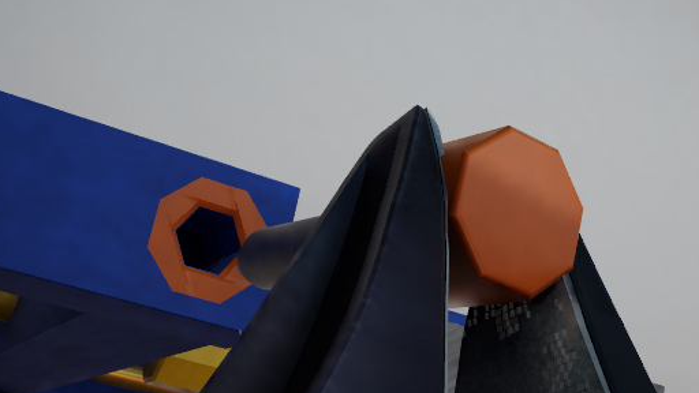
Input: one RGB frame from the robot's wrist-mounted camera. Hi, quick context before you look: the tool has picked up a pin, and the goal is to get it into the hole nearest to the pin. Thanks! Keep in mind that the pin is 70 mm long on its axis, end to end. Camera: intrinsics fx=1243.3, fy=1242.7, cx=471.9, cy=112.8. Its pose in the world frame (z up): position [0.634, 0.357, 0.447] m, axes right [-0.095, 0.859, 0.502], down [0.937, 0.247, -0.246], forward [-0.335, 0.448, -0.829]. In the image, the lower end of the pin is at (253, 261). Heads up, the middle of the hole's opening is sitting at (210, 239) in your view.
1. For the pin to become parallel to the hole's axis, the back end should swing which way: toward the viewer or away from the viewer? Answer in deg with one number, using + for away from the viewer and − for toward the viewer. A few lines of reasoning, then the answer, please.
If it were straight, the pin would be seen about 22° from end-on
It's seen about 28° from end-on
Its back end leans 28 - 22 = 6° away from the viewer, so its leading end points toward the viewer
Answer: -6

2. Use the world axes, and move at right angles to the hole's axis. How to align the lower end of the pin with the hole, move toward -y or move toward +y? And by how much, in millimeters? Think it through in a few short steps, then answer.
Move toward the bottom of the picture ≈ -6.6 mm, along [0.82, 0.57, 0.00]
Move away from the viewer ≈ 4.7 mm, along [-0.57, 0.82, 0.00]
y: -6.6 × 0.57 + 4.7 × 0.82 = 0.1 mm
Answer: +y, 0.1 mm

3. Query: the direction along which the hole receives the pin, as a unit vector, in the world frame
[0.00, 0.00, -1.00]

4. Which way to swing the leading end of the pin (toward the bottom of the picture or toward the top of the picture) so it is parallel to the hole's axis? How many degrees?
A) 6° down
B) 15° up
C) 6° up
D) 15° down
A

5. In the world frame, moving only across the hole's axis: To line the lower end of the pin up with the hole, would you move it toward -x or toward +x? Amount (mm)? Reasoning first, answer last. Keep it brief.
Move toward the bottom of the picture ≈ -6.6 mm, along [0.82, 0.57, 0.00]
Move away from the viewer ≈ 4.7 mm, along [-0.57, 0.82, 0.00]
x: -6.6 × 0.82 + 4.7 × -0.57 = -8.1 mm
Answer: -x, 8.1 mm

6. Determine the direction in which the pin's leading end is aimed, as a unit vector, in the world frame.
[-0.03, -0.13, -0.99]

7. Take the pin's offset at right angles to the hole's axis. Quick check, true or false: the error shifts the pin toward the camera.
True
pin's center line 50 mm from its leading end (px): (428, 228)
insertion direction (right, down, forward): [-0.50, 0.25, 0.83]
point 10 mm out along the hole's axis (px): (229, 230)
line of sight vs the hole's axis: 21°
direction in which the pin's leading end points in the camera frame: [-0.61, 0.18, 0.77]
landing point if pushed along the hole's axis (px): (202, 282)
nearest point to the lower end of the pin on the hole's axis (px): (261, 214)
